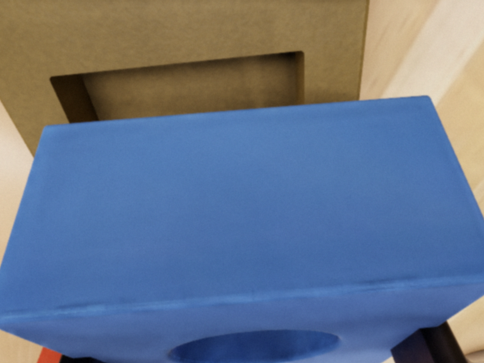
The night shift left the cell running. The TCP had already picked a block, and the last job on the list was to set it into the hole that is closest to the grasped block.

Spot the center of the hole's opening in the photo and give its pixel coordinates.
(199, 167)
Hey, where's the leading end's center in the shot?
(248, 207)
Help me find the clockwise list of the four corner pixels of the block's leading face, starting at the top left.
(40, 122), (431, 92), (357, 251), (149, 268)
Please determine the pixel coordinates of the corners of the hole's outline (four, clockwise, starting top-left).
(47, 76), (304, 50), (304, 229), (127, 247)
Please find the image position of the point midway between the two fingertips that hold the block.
(253, 265)
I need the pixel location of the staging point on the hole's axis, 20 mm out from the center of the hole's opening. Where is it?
(195, 204)
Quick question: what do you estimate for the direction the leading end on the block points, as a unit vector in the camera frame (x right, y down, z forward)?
[-0.08, -0.85, 0.53]
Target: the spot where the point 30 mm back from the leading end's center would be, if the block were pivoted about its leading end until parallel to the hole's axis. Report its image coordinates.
(253, 300)
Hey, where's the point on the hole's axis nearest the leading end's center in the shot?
(192, 235)
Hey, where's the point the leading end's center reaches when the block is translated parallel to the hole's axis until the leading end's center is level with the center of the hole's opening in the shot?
(244, 140)
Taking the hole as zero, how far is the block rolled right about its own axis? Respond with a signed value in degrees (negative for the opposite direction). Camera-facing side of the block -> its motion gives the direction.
1.7
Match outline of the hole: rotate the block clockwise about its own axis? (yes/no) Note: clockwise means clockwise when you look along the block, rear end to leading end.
no
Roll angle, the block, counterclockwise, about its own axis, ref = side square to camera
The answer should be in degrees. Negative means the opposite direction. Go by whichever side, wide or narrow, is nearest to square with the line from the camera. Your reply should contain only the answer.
0.9
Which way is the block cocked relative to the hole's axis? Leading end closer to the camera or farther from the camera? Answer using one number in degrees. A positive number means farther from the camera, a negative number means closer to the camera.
-16.6
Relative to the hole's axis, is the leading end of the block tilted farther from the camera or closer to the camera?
closer
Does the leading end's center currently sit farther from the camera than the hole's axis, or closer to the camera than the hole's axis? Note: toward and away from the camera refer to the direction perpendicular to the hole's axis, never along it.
closer
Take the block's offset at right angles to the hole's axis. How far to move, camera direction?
11.9 mm away from the camera.
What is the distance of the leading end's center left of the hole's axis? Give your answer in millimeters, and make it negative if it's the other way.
-15.6
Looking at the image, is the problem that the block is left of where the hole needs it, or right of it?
It's right of it.
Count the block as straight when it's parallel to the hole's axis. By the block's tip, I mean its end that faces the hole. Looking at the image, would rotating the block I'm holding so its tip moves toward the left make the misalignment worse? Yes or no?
Yes
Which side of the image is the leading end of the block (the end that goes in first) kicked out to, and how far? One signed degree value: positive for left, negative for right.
2.6°
